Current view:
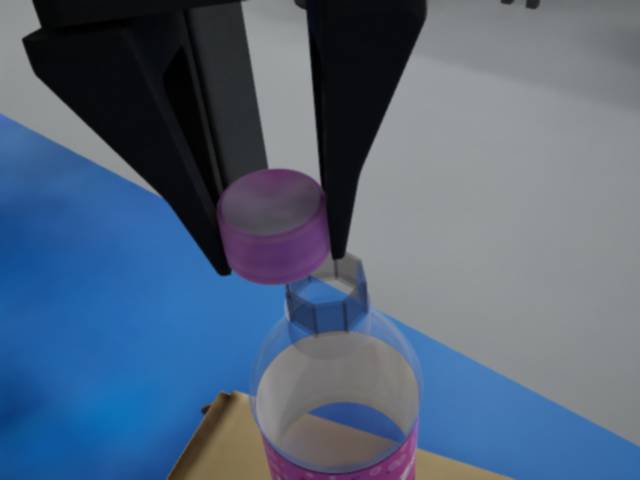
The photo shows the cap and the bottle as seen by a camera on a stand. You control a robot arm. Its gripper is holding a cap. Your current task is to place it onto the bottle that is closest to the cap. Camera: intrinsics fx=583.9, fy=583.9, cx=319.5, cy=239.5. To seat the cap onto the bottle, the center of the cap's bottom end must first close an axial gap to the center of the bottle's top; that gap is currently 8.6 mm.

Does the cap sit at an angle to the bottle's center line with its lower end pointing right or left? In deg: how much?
0°
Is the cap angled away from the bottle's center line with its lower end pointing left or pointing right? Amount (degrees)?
0°
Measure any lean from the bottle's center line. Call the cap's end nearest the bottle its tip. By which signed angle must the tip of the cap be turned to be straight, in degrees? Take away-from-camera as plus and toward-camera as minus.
-2°
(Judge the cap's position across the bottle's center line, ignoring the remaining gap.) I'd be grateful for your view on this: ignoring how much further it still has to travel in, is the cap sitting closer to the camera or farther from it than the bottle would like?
farther
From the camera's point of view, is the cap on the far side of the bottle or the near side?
The far side
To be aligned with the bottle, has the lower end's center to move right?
Yes
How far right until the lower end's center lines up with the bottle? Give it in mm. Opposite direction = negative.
+11.8
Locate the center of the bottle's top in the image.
(324, 275)
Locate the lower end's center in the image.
(278, 245)
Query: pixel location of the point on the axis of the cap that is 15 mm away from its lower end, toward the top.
(271, 206)
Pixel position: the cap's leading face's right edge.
(330, 238)
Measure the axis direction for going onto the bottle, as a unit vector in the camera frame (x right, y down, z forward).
[0.08, 0.73, 0.68]
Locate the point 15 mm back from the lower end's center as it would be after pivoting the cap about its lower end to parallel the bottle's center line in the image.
(271, 204)
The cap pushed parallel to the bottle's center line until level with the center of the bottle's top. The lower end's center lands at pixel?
(281, 266)
